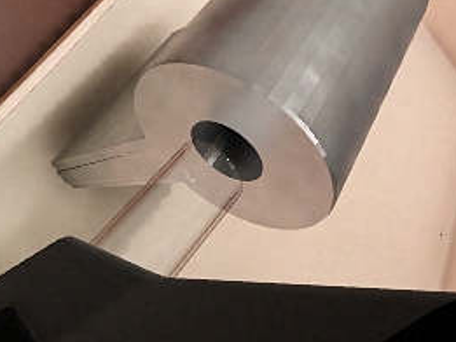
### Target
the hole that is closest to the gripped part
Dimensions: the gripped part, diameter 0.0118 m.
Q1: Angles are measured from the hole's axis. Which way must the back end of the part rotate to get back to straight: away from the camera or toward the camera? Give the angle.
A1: Away from the camera, 5.3°
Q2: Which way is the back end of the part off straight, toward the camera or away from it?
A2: Toward the camera, by 5.3°.
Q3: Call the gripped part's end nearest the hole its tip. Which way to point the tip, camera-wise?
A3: Toward the camera.
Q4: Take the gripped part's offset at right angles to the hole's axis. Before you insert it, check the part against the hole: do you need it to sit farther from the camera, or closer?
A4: Closer
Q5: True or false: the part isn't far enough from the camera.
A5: False
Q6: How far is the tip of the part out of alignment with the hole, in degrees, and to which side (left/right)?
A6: 5.9 degrees, right
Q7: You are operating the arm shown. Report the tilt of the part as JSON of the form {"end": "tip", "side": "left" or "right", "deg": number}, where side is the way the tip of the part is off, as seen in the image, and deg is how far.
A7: {"end": "tip", "side": "right", "deg": 5.9}
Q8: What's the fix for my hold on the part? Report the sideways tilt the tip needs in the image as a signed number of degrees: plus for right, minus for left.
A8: -5.9°
